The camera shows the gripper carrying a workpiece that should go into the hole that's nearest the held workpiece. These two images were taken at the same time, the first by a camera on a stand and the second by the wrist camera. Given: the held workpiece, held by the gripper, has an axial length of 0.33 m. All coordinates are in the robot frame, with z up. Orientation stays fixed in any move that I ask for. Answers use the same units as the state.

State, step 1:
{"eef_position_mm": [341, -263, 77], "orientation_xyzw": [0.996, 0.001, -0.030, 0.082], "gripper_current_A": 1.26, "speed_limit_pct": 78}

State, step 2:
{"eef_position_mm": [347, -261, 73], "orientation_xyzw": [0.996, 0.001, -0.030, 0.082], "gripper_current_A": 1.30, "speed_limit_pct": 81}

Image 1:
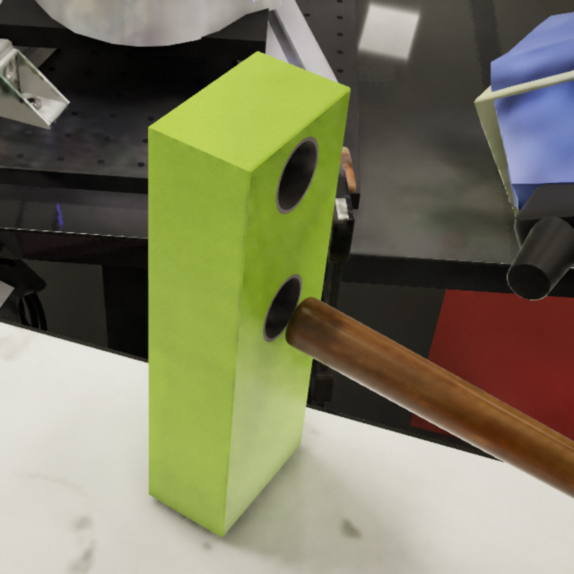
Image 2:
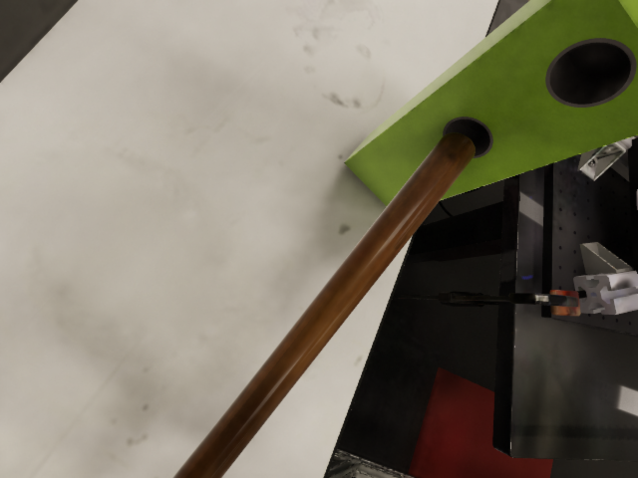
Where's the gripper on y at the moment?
-261
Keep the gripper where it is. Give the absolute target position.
[347, -261, 73]
